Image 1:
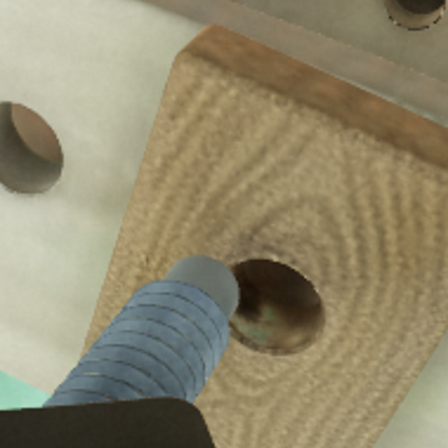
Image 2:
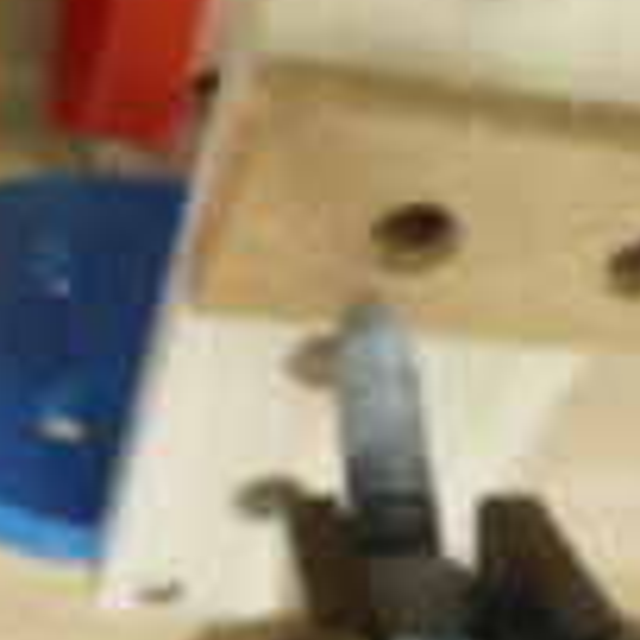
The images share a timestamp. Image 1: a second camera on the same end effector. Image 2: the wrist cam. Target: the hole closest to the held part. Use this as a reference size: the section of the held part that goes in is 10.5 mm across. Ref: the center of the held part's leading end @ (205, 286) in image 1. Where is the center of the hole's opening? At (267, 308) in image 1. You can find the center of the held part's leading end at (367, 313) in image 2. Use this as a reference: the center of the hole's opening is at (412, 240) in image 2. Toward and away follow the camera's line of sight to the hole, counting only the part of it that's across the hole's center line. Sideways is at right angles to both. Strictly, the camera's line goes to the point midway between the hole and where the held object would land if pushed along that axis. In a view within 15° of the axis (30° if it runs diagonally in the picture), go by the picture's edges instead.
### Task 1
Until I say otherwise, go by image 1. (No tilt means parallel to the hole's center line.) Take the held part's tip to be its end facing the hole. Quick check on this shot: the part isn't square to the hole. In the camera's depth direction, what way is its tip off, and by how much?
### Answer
Away from the camera, 3°
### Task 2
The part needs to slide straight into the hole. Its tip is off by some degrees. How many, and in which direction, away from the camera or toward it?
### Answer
3 degrees, away from the camera.
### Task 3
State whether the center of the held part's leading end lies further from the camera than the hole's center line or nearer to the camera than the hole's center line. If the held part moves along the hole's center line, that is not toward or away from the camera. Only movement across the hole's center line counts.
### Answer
Nearer
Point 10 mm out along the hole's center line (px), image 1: (240, 358)
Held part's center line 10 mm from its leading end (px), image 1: (171, 334)
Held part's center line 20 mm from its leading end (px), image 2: (382, 436)
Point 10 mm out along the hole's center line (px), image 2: (425, 297)
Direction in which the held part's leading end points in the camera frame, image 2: [-0.01, -0.79, 0.62]
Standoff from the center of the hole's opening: 7.6 mm
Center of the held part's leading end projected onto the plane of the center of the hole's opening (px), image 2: (358, 270)
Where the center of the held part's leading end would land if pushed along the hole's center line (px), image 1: (228, 250)
